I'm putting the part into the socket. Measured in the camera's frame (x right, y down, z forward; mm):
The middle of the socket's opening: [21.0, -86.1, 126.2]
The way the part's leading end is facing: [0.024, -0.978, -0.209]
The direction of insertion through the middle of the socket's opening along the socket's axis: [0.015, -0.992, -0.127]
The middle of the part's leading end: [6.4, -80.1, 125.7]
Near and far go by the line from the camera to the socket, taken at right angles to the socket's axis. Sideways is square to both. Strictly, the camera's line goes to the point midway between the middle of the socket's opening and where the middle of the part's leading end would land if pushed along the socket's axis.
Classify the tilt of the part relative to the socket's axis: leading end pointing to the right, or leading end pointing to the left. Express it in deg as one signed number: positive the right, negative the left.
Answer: 1
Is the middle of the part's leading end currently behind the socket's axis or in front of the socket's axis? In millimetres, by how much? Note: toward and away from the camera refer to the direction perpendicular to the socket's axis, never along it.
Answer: In front, 2.6 mm
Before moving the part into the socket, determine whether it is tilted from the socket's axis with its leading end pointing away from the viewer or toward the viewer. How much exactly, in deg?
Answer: Toward, 5 degrees
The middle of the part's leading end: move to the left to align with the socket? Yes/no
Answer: No
